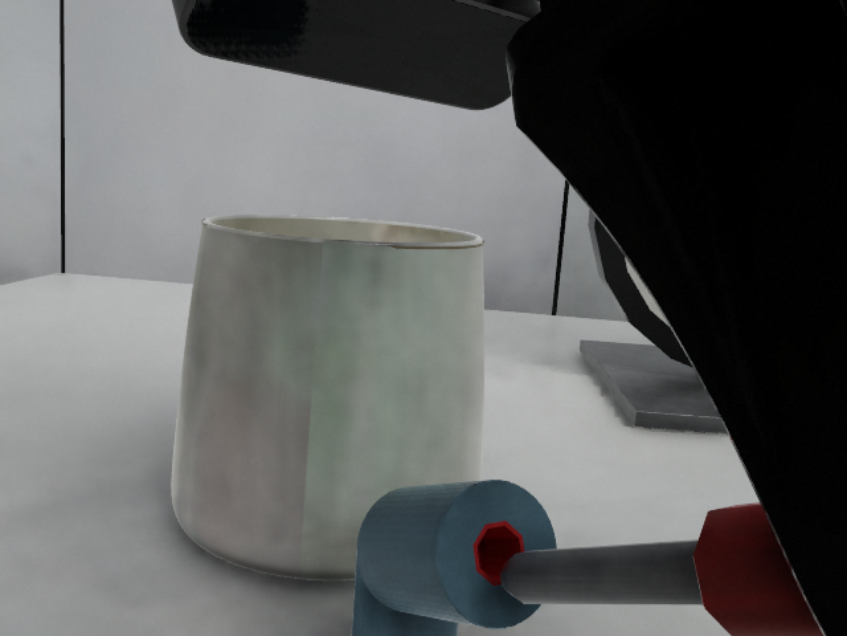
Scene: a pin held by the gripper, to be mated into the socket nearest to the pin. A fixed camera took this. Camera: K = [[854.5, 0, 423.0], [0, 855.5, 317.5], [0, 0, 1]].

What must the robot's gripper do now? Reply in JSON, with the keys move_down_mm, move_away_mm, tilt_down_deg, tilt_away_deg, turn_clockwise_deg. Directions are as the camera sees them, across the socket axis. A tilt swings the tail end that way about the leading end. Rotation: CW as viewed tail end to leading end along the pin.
{"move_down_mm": -3.9, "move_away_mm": 0.2, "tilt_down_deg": 4, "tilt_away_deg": -7, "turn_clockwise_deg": 0}
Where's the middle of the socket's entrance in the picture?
[499, 552]
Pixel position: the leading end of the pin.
[510, 577]
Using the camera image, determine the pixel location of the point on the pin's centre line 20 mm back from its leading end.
[598, 574]
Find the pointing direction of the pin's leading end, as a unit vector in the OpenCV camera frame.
[-0.58, 0.25, 0.77]
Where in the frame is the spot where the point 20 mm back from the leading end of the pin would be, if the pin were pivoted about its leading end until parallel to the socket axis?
[586, 584]
